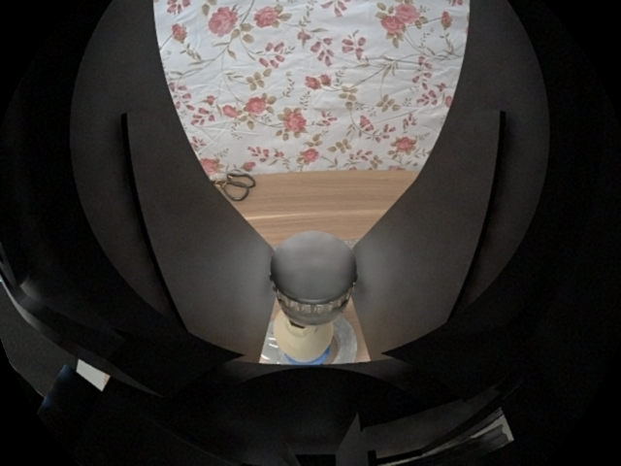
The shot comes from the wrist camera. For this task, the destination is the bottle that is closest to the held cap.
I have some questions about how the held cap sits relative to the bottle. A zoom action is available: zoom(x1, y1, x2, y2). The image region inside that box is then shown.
zoom(230, 220, 380, 370)
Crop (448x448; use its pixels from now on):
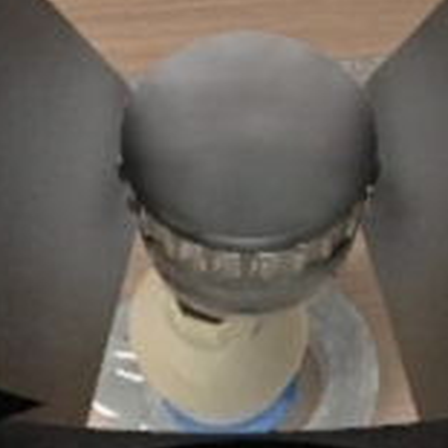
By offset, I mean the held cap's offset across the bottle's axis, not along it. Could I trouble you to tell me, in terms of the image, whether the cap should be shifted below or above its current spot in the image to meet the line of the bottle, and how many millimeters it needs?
Above, 10 mm
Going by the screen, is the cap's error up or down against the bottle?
The error is down on the screen.
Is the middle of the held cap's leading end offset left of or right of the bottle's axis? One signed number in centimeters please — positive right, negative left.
0.9
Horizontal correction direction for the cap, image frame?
left
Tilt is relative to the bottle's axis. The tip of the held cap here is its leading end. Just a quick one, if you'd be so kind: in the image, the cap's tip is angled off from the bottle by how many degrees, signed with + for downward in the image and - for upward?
+5°
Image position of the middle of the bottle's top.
(214, 280)
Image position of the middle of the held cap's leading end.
(248, 223)
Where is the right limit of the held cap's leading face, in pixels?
(351, 221)
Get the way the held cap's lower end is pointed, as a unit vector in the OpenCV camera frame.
[0.01, 0.64, 0.77]
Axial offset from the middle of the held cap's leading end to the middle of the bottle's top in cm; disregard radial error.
Can't tell exactly from nearly end-on: probably 7.3 to 9.2 cm. A look from the side would settle it.
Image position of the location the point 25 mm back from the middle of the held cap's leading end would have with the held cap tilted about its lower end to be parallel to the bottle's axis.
(249, 159)
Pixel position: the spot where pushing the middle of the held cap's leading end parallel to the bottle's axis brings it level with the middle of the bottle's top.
(246, 315)
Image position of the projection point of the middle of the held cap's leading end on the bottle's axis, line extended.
(196, 167)
